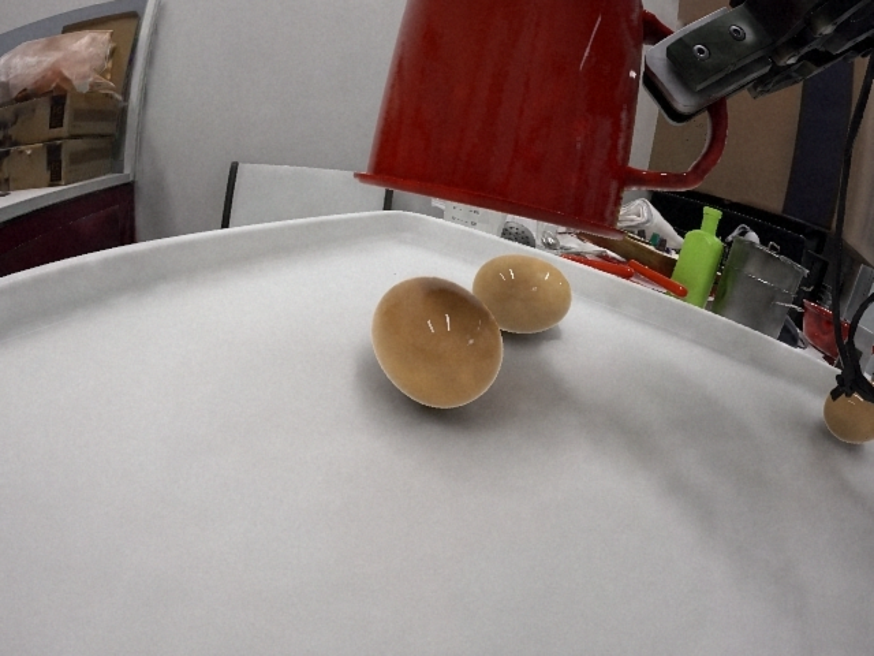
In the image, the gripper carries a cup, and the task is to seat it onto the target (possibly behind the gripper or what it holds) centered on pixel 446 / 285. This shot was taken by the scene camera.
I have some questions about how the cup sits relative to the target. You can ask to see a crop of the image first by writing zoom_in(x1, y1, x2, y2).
zoom_in(220, 0, 700, 480)
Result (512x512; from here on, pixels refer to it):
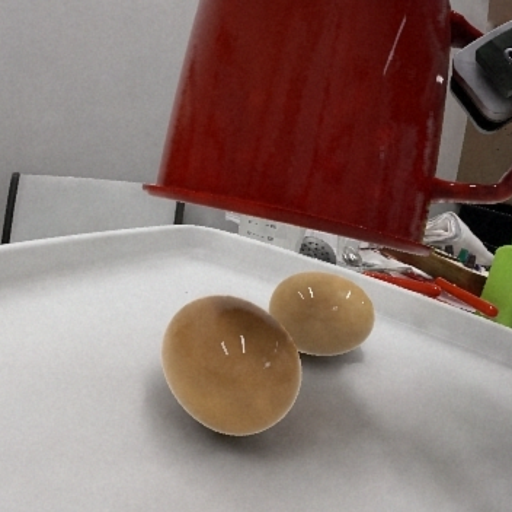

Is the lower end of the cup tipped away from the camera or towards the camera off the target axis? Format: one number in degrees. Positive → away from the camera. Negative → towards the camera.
-3

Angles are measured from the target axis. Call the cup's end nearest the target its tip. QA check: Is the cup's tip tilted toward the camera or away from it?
The tip is tilted 3° toward the camera.

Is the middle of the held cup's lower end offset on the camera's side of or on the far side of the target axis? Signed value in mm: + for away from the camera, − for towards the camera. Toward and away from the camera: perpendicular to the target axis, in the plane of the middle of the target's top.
1.4
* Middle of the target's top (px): (241, 304)
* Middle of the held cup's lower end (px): (289, 221)
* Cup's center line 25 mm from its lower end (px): (304, 144)
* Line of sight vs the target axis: 73°
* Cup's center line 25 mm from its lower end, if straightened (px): (305, 144)
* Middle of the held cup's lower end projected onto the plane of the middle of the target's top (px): (270, 309)
